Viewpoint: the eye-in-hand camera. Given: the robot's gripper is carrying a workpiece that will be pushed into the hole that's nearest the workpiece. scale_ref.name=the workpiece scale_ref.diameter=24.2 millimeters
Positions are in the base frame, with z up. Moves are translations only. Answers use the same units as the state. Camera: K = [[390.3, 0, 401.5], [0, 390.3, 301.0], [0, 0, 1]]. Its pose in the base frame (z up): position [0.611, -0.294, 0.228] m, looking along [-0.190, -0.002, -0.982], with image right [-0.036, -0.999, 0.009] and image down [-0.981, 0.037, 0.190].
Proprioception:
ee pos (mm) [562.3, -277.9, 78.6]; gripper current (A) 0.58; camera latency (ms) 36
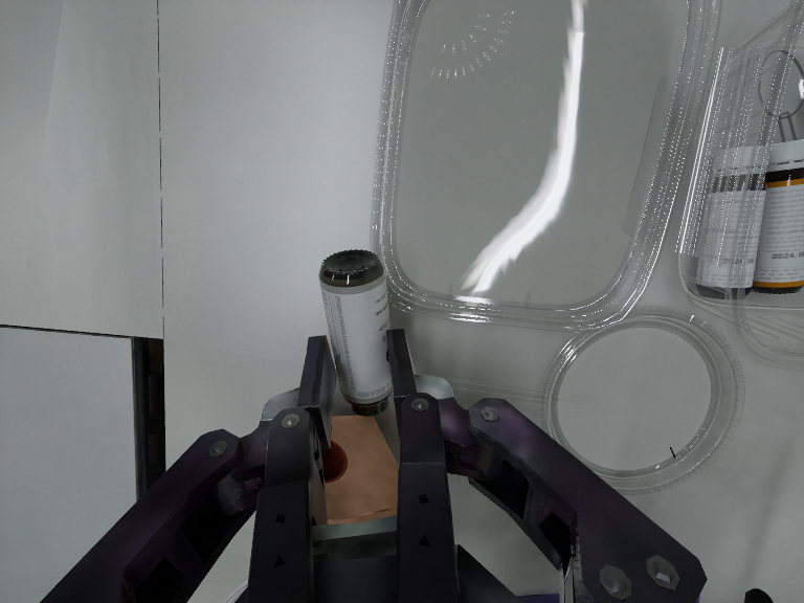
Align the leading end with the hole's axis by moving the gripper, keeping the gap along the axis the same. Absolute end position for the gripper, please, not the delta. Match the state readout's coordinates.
[566.5, -266.0, 81.9]
